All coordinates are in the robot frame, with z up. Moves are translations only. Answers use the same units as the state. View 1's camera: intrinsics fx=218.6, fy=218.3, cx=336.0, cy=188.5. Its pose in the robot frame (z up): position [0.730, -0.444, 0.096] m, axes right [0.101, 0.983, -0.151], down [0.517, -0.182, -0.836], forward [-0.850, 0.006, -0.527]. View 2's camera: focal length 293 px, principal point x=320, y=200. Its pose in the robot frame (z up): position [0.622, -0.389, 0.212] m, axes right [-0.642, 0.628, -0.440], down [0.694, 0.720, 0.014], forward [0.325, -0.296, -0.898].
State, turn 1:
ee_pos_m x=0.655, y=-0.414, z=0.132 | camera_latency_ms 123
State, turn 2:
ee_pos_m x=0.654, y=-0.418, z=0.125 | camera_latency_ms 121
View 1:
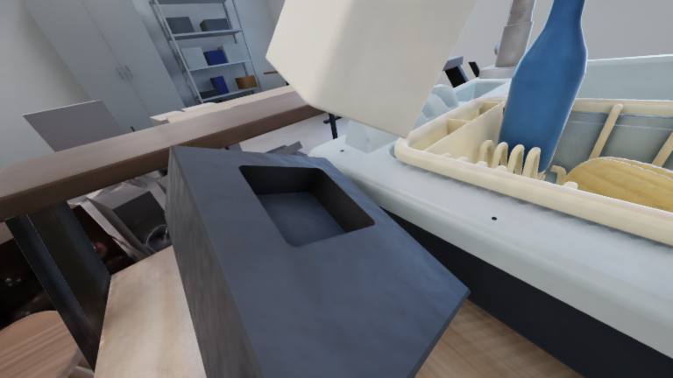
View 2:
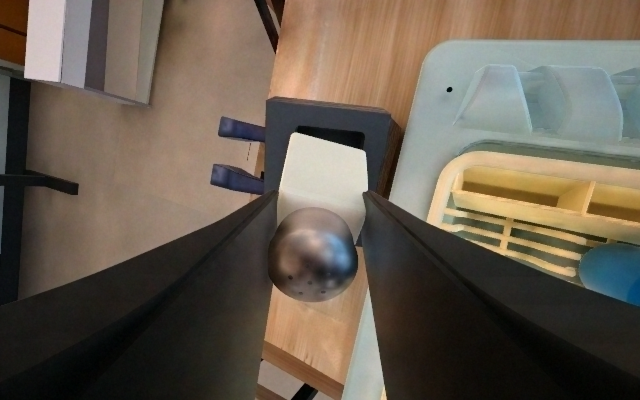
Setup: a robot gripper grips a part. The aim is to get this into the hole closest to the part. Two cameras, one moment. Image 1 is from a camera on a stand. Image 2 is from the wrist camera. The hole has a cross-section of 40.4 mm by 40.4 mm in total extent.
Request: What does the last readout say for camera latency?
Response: 121 ms

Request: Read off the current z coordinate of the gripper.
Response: 0.125
